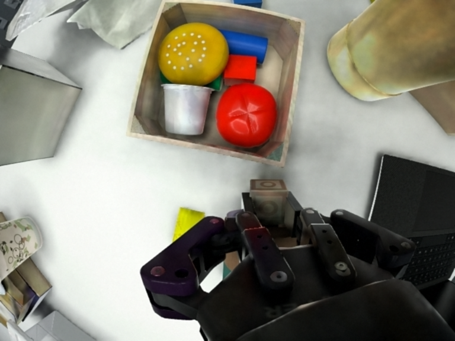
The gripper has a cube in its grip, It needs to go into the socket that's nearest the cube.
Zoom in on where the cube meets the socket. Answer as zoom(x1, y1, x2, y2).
zoom(220, 150, 320, 250)
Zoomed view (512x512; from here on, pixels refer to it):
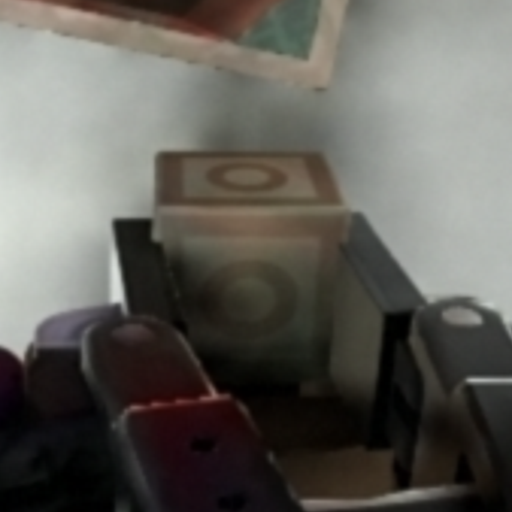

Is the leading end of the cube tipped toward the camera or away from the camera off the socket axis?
Away

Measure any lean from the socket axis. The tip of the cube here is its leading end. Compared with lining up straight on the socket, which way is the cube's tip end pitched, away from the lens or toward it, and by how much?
Away from the lens, 7°

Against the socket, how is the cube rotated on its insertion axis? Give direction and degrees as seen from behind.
Clockwise 4°

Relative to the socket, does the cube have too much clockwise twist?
Yes.

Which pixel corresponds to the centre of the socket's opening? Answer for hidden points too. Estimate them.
[234, 360]

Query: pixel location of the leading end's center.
[239, 342]

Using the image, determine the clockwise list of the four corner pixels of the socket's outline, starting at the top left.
[140, 327], [305, 330], [341, 395], [149, 394]

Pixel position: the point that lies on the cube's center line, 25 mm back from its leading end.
[245, 201]

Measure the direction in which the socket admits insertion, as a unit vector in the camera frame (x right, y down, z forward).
[-0.03, 0.99, 0.14]

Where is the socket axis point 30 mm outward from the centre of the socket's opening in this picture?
[247, 184]

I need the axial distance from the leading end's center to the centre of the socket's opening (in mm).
3.2 mm

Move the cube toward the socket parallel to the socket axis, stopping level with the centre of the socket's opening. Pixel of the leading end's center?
[237, 360]

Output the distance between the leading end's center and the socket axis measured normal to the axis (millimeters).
0.6 mm
